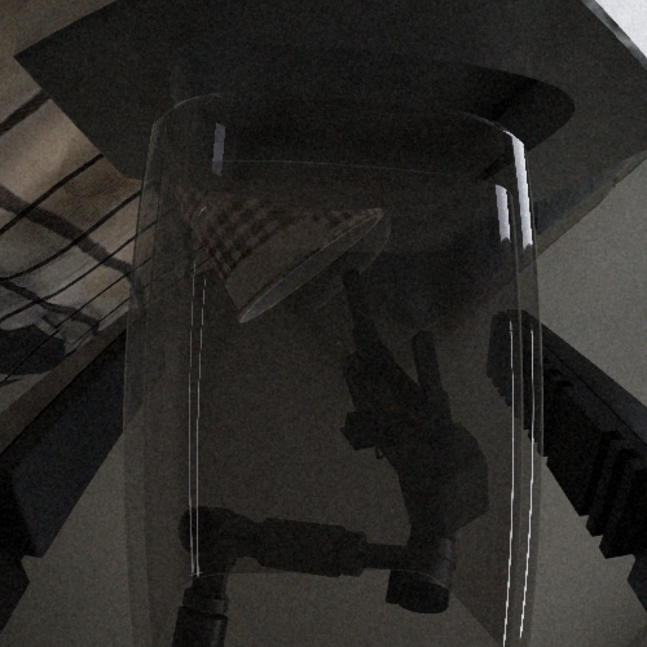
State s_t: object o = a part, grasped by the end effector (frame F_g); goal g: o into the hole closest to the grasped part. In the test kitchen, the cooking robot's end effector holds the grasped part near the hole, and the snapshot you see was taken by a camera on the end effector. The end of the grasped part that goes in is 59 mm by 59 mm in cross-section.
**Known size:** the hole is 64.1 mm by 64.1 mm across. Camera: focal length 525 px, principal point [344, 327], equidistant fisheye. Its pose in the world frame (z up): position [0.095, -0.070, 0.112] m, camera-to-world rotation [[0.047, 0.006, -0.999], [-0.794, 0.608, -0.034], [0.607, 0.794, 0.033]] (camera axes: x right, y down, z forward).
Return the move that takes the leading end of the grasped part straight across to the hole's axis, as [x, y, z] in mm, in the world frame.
[0.3, -4.2, 3.4]

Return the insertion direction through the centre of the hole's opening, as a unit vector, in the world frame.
[-0.02, -0.63, -0.78]

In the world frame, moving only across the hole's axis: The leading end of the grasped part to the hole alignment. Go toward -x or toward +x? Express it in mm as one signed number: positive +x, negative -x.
0.3

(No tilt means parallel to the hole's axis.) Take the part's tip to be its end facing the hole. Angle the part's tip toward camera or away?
toward

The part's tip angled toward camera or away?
away

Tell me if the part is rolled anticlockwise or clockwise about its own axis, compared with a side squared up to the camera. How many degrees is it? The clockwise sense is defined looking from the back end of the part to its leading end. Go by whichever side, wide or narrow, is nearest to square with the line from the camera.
7 deg clockwise

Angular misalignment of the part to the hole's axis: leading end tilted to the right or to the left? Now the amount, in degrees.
1 deg left

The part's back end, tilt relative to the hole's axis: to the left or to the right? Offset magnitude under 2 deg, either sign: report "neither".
neither

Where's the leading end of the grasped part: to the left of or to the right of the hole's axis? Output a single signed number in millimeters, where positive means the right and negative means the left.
-5.5

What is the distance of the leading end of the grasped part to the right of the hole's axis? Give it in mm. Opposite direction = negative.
-5.5

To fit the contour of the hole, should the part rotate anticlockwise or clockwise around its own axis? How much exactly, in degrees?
1 deg anticlockwise
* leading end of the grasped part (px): [329, 169]
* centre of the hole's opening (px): [359, 139]
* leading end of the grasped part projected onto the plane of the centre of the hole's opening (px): [330, 138]
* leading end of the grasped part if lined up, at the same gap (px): [359, 170]
